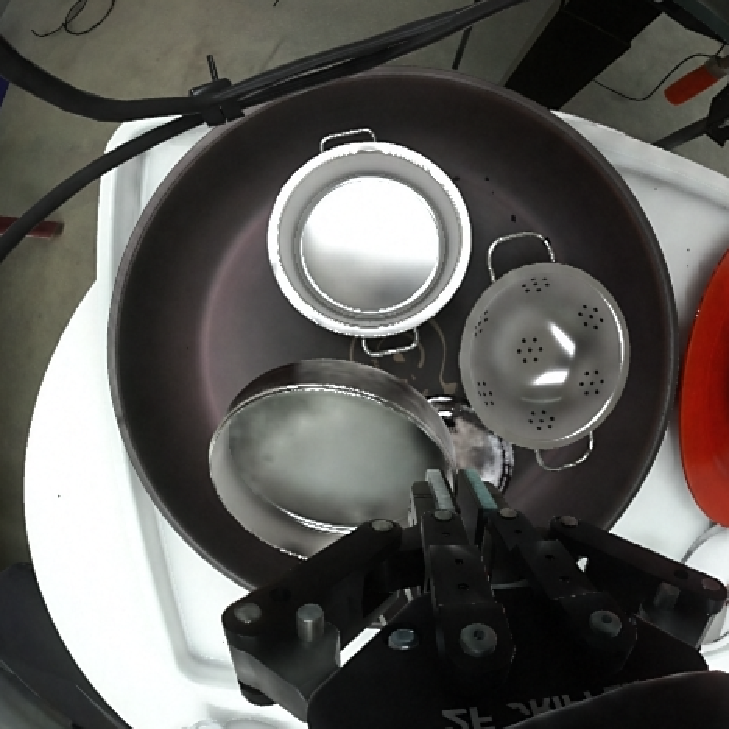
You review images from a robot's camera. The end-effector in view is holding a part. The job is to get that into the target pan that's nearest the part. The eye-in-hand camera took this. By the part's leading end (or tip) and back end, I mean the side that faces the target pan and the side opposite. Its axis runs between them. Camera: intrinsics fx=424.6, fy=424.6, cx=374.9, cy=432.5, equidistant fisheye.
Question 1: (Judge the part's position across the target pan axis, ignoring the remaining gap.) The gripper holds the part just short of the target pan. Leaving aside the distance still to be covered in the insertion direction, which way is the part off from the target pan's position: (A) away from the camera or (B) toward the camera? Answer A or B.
A
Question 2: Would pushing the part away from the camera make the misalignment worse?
Yes
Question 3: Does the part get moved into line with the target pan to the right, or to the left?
right
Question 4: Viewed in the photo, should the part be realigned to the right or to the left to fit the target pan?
Right
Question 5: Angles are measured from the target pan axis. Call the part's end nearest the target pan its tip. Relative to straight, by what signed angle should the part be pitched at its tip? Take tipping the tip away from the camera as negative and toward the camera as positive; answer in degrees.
-20°
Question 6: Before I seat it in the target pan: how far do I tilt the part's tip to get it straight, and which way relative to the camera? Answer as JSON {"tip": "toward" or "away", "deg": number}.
{"tip": "away", "deg": 20}
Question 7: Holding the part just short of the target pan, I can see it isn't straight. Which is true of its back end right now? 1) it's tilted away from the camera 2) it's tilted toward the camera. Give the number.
1
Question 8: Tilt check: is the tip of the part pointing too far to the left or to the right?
right
